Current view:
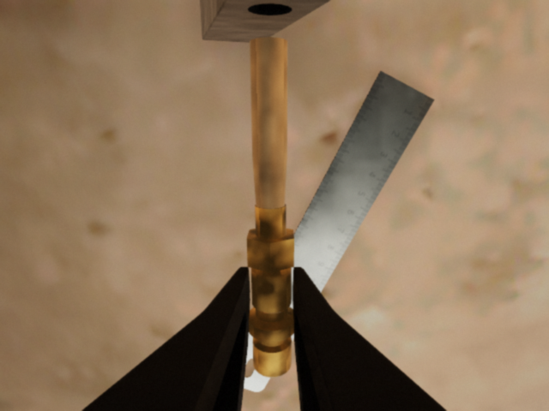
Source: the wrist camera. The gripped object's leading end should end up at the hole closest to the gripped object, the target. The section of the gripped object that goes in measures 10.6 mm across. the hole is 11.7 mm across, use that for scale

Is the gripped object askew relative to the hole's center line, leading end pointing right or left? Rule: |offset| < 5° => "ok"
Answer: ok

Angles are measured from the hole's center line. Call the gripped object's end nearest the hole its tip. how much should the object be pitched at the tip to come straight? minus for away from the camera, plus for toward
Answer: +4°

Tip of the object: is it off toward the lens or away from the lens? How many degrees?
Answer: Away from the lens, 4°

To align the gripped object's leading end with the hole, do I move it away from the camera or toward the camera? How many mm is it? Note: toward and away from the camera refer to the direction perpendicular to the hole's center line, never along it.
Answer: Toward, 2.8 mm

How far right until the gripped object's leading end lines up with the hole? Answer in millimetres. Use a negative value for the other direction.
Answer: 0.4
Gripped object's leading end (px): (268, 41)
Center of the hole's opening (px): (269, 9)
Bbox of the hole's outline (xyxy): [247, 3, 292, 15]
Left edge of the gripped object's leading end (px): (249, 42)
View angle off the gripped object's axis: 78°
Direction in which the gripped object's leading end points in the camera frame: [-0.01, -0.97, -0.25]
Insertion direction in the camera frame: [0.00, -0.95, -0.31]
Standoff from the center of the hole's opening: 7.3 mm
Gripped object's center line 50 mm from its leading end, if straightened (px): (269, 209)
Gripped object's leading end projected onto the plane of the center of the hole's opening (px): (268, 12)
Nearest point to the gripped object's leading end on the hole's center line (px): (270, 40)
